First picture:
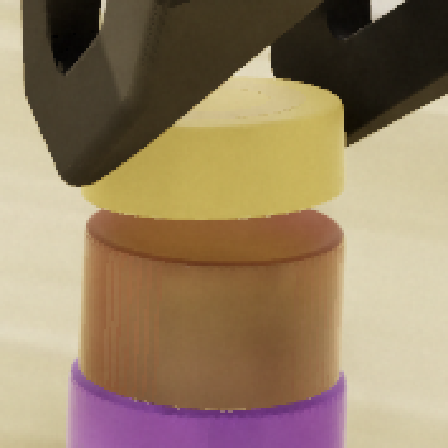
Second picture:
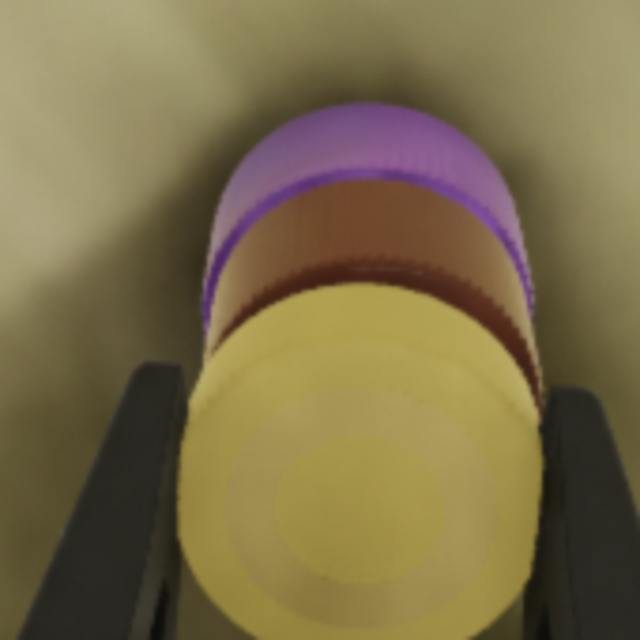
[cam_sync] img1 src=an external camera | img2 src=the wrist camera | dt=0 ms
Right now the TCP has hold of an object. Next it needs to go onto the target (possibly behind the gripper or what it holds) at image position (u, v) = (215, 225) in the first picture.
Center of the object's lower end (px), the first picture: [213, 190]
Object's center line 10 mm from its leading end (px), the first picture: [211, 102]
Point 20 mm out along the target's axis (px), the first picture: [221, 51]
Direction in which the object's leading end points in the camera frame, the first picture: [0.02, 0.98, 0.22]
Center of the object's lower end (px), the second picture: [362, 447]
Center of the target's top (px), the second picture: [370, 414]
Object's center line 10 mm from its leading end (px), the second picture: [360, 509]
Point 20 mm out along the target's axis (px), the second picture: [373, 557]
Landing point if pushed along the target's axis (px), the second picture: [361, 420]
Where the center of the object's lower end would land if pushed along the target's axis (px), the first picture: [211, 227]
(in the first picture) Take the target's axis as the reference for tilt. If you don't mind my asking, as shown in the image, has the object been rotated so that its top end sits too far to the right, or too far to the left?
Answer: Its top end sits 3° too far to the left.
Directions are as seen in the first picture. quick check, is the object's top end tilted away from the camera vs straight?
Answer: yes
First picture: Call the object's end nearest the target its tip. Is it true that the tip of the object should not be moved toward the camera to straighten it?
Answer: Yes
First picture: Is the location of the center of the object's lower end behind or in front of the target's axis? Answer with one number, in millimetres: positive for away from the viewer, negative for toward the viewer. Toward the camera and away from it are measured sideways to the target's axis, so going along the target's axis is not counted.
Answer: -0.9
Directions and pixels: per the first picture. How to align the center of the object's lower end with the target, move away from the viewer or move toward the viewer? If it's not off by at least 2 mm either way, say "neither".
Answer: neither
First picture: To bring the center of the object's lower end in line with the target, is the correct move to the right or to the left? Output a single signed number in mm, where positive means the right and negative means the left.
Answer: 0.4
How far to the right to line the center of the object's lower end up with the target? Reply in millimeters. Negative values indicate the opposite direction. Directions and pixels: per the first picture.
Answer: 0.4
